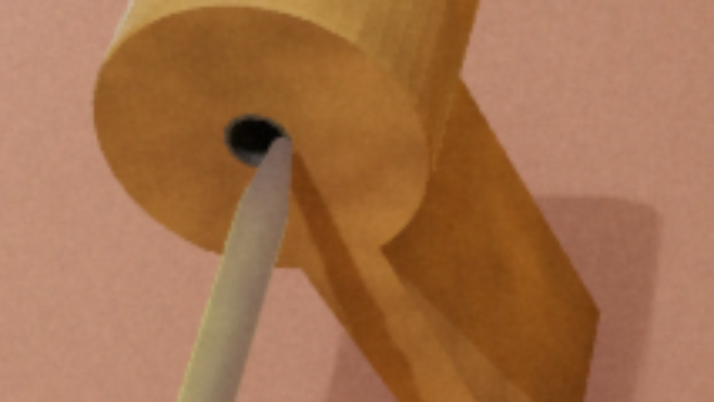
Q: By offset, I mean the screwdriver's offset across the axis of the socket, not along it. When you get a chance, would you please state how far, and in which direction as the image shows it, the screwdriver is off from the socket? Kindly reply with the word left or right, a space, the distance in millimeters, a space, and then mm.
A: right 2 mm

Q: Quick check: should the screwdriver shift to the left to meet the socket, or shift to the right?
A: It should shift to the left.

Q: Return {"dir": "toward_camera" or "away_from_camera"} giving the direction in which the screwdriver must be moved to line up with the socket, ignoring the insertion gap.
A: {"dir": "away_from_camera"}

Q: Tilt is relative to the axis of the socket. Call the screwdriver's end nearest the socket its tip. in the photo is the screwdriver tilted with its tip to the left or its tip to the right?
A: left

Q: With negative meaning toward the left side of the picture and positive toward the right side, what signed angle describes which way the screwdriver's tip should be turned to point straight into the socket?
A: +2°

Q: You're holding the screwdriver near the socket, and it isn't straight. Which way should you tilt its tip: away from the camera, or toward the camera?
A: away
